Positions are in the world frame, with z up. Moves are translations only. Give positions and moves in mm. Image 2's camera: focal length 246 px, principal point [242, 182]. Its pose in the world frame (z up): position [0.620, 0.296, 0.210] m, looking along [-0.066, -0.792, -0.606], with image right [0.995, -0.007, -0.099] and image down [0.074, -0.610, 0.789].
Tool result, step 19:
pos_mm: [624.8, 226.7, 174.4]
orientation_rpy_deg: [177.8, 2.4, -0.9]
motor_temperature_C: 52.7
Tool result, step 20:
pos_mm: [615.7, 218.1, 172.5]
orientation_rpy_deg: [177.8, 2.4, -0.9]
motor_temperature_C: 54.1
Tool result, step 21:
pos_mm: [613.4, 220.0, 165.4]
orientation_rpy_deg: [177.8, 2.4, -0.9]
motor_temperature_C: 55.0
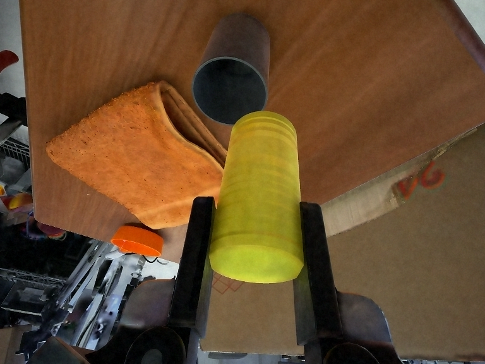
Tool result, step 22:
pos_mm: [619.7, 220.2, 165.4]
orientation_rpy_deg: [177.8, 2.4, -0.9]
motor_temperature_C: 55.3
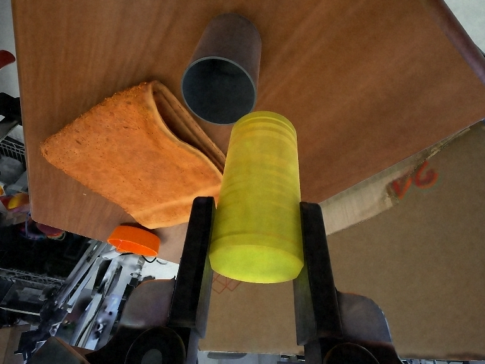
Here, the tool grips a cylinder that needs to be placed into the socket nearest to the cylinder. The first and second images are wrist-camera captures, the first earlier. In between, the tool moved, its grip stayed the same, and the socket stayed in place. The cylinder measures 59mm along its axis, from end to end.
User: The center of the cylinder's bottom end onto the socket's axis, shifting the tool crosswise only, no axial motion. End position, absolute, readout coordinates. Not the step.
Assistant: [592.5, 215.3, 165.4]
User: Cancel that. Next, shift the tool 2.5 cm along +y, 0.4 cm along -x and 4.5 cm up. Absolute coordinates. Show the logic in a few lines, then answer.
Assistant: Now at [619.7, 220.2, 165.4]
Move by [-4.0, 25.0, 45.0]
x: 619.7 - 4.0 = 615.7
y: 220.2 + 25.0 = 245.2
z: 165.4 + 45.0 = 210.4
So: [615.7, 245.2, 210.4]
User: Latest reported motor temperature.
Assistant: 55.3 C
